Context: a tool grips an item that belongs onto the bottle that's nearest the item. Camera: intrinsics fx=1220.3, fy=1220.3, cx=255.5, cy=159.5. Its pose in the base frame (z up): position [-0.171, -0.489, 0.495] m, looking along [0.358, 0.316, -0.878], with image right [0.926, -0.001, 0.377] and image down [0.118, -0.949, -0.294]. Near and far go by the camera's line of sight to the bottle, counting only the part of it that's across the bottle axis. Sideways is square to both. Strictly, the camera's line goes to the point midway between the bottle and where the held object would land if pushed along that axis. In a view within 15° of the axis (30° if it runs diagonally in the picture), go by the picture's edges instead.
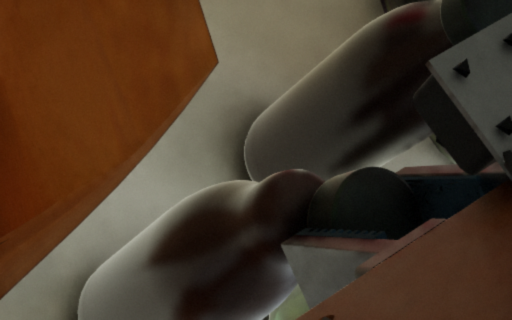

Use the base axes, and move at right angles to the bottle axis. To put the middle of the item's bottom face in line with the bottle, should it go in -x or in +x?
-x

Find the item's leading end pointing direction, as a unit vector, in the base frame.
[-0.13, 0.10, -0.99]

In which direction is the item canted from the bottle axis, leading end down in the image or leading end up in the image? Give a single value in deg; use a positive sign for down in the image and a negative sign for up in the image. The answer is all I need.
-9

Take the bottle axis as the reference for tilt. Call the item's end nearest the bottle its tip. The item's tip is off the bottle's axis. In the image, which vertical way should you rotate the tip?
Down

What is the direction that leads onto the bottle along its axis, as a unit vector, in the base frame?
[0.00, 0.00, -1.00]

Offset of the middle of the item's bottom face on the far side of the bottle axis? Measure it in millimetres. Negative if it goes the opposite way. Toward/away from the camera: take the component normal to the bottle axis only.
8.3
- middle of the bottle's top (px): (304, 207)
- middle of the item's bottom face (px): (351, 226)
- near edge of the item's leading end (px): (312, 250)
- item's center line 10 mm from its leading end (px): (370, 222)
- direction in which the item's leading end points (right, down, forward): [-0.49, 0.18, 0.85]
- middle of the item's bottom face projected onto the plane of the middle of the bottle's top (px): (346, 229)
